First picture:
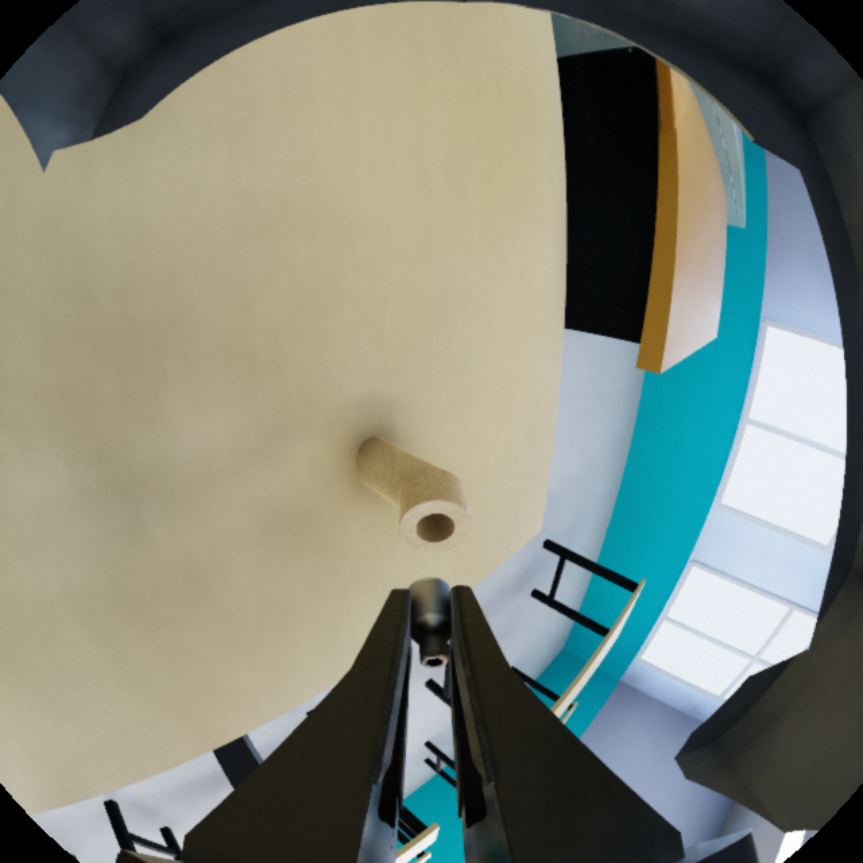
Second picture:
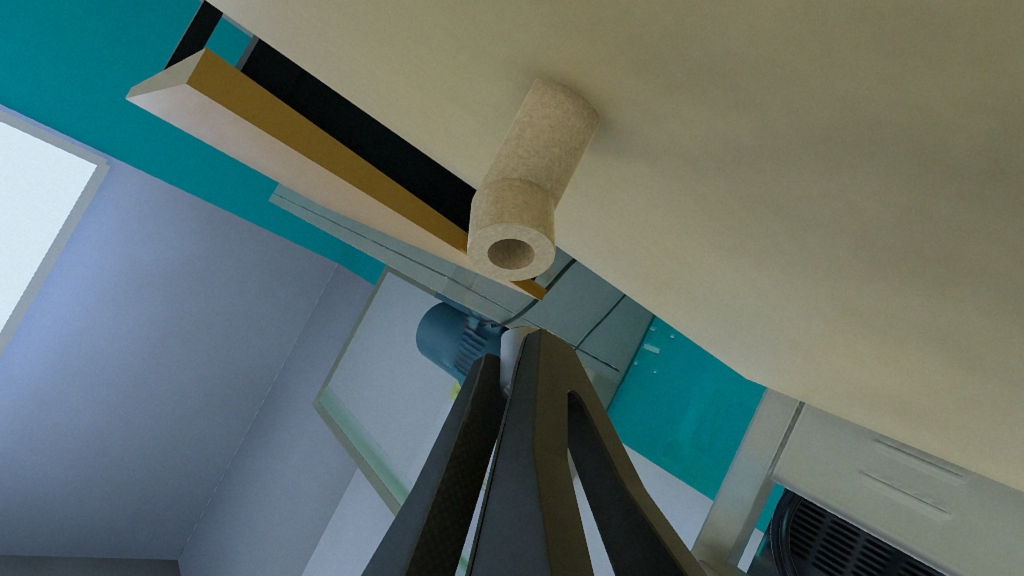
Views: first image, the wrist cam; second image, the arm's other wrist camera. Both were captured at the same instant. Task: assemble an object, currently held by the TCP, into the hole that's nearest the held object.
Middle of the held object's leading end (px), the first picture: [428, 589]
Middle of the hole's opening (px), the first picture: [435, 528]
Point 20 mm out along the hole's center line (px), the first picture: [440, 574]
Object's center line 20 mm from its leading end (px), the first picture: [433, 650]
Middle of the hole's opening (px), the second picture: [511, 254]
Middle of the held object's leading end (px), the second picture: [525, 336]
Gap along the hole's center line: 26.9 mm
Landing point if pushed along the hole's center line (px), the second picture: [526, 251]
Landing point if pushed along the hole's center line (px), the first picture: [423, 525]
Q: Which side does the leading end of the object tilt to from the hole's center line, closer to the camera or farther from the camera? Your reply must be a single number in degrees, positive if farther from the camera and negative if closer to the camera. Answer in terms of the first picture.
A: 0.6
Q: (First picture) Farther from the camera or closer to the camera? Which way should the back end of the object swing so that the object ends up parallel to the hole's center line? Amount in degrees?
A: Farther, 0.6 deg
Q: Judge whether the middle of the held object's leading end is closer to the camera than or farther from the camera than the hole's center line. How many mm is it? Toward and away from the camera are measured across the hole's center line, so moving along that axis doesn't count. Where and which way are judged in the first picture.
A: Closer, 2.0 mm
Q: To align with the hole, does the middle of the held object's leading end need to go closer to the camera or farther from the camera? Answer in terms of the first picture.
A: Farther
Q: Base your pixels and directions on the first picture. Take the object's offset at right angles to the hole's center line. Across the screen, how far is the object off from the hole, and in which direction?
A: 3.8 mm to the left
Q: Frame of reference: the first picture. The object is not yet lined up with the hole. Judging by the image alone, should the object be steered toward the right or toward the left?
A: Toward the right
